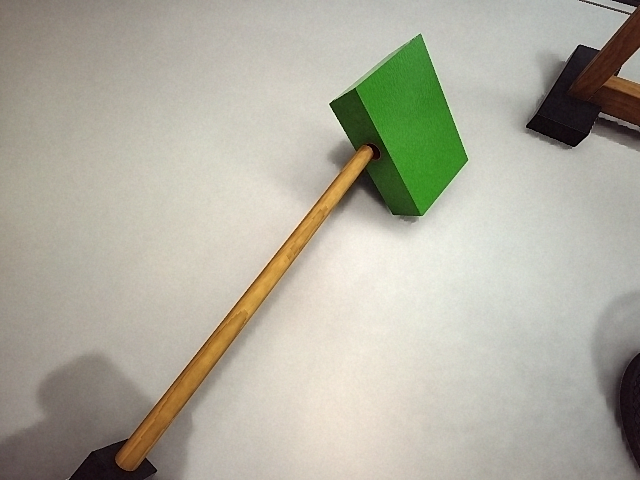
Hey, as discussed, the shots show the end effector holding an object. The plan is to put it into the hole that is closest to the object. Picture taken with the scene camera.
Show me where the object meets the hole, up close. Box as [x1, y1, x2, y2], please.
[310, 110, 410, 210]
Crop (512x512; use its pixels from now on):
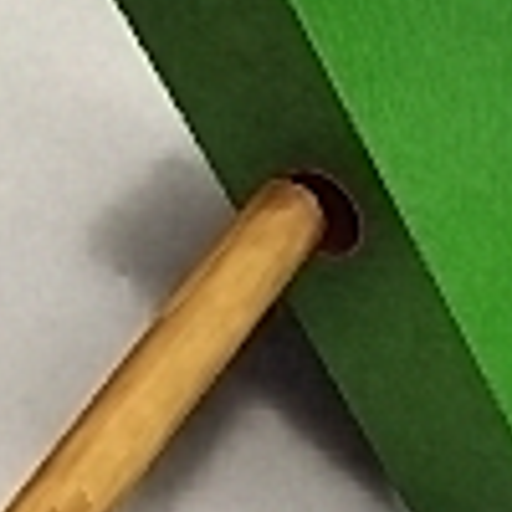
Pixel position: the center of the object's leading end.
(296, 205)
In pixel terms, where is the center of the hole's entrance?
(319, 213)
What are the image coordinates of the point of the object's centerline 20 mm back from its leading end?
(192, 338)
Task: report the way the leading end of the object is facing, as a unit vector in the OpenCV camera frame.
[0.56, -0.76, 0.34]
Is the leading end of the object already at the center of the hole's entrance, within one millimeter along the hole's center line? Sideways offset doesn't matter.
yes
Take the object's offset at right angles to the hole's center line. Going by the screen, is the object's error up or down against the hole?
The error is up on the screen.
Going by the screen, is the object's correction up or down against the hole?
The correction is down on the screen.
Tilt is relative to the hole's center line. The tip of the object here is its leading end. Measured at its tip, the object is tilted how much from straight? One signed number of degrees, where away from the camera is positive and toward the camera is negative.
+3°
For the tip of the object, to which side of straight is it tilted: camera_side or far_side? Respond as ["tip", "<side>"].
["tip", "far_side"]
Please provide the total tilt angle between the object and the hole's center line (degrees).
7
